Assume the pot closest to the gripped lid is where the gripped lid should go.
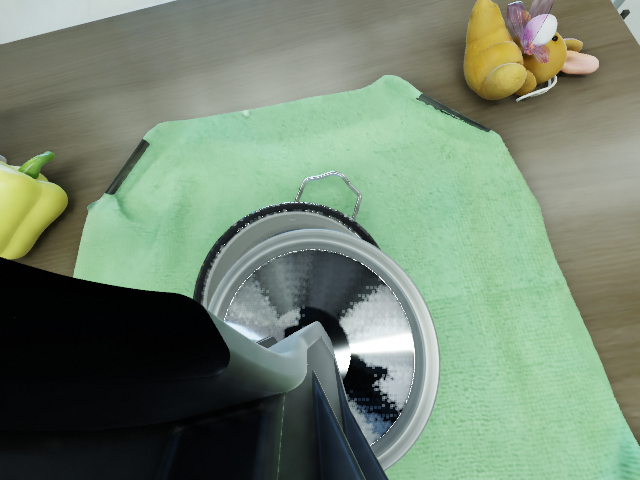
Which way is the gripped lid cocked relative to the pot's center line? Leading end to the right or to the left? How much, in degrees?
Right, 8 deg

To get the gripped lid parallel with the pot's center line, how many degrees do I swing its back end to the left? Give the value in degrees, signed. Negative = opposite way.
-8

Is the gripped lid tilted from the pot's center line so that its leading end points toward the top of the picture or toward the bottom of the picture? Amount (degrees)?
Up, 8 deg

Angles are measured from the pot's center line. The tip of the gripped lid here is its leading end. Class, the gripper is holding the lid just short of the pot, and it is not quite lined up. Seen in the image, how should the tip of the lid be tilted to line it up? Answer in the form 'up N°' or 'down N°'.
down 8°

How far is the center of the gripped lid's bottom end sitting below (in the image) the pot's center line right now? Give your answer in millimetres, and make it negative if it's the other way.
+22.2

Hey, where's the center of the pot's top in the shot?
[290, 297]

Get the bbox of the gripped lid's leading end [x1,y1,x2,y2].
[216, 244, 420, 465]

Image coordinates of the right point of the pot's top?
[396, 296]

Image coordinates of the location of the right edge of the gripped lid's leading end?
[421, 353]

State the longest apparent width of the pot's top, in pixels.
213 px

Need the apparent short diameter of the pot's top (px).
202 px

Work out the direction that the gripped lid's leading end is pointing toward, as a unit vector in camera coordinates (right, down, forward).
[0.24, 0.13, 0.96]

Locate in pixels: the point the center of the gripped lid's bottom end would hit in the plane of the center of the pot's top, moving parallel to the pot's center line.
[315, 345]

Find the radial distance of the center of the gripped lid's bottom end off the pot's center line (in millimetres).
25.3 mm
